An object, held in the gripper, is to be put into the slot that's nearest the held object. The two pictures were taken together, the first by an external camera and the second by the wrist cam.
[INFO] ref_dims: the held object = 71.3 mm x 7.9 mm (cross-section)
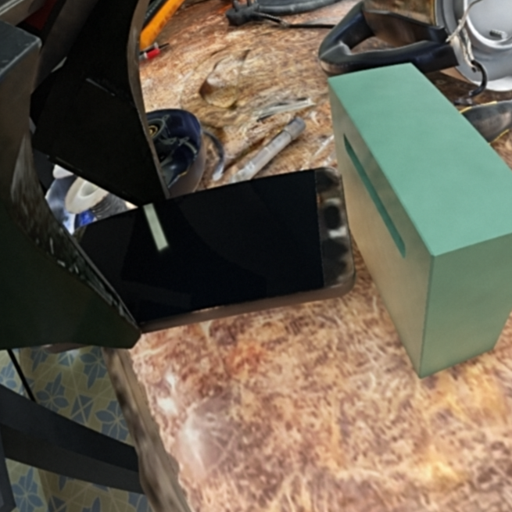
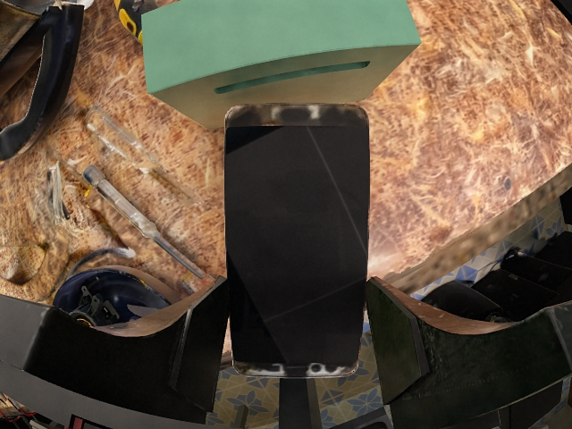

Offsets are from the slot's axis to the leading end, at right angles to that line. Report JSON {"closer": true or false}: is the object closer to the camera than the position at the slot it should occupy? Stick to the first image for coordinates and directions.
{"closer": false}

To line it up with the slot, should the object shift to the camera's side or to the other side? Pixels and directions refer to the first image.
the camera's side

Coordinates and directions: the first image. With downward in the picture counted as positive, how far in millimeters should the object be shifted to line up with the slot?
-10.6 mm

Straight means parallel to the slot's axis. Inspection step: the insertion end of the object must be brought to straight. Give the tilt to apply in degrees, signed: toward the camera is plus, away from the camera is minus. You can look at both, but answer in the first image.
-6.9°

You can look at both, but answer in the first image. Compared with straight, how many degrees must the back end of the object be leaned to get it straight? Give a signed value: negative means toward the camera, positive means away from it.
-6.9°

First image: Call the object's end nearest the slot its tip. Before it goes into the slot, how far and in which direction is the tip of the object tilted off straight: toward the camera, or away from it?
6.9° toward the camera

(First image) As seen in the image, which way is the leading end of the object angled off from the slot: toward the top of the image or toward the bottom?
bottom

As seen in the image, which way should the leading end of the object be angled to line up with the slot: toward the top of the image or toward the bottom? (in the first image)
top

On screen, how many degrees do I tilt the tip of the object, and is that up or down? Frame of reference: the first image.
9.4°, up
